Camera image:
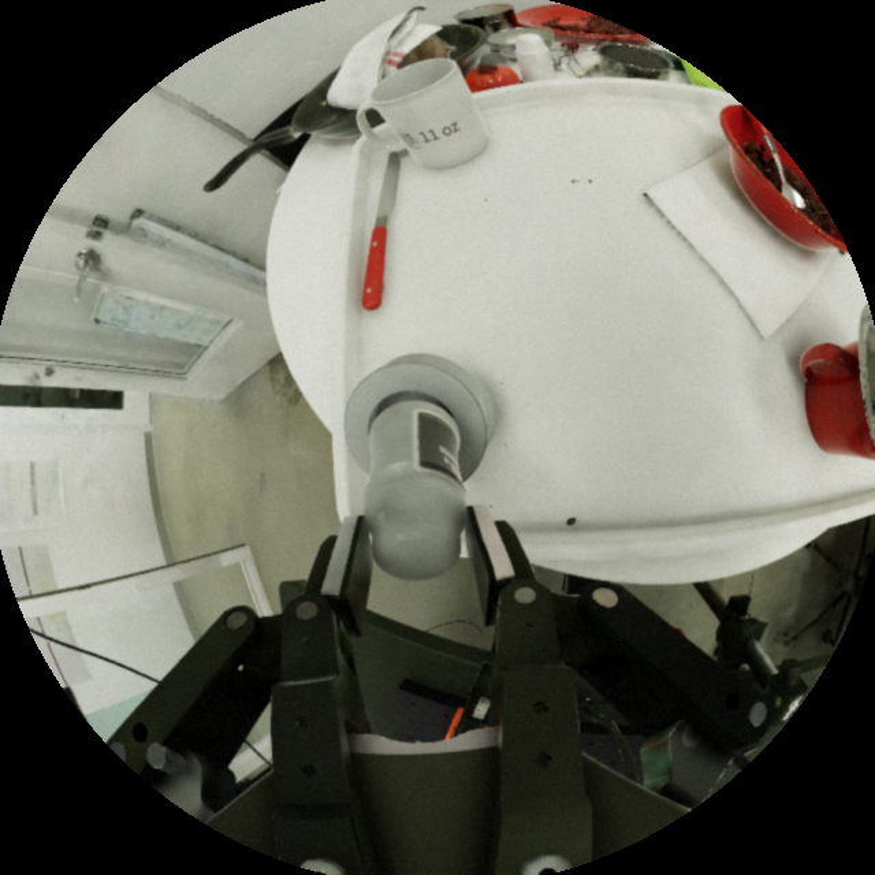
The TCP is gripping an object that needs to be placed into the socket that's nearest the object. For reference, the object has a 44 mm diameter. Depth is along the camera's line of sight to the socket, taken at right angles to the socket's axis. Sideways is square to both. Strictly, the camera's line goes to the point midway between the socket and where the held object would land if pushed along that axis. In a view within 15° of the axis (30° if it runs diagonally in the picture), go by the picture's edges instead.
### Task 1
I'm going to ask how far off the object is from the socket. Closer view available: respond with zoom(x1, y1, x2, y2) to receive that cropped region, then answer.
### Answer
zoom(260, 300, 540, 580)
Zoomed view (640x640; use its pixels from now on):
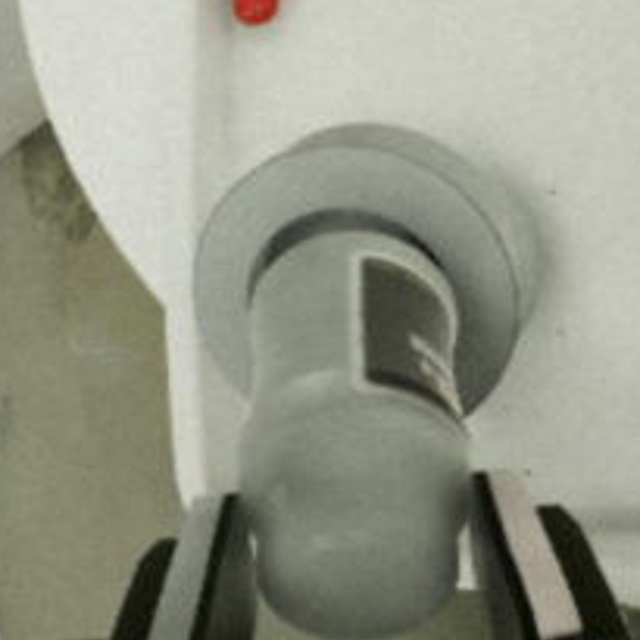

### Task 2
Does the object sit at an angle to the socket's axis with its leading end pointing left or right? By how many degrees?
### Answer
Left, 13°

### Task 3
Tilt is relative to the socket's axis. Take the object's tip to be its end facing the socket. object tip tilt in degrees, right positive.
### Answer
-13

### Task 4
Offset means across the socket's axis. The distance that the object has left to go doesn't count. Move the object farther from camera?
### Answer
Yes

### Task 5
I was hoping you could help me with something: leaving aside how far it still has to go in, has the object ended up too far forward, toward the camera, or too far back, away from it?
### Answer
forward

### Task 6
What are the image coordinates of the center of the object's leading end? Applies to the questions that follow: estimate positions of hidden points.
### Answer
(352, 323)

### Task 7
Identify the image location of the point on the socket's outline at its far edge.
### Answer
(309, 391)

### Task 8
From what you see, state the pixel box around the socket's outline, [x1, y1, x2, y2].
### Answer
[247, 208, 455, 402]

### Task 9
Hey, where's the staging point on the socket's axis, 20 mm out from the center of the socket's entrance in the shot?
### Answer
(327, 352)

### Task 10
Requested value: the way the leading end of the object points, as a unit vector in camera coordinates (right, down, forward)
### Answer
[-0.07, -0.52, 0.85]

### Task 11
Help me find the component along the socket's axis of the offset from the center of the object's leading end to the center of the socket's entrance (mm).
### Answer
9 mm

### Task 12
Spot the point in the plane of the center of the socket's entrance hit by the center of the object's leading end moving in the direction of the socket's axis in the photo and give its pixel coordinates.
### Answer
(361, 305)

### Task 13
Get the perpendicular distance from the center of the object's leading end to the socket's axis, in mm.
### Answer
3 mm
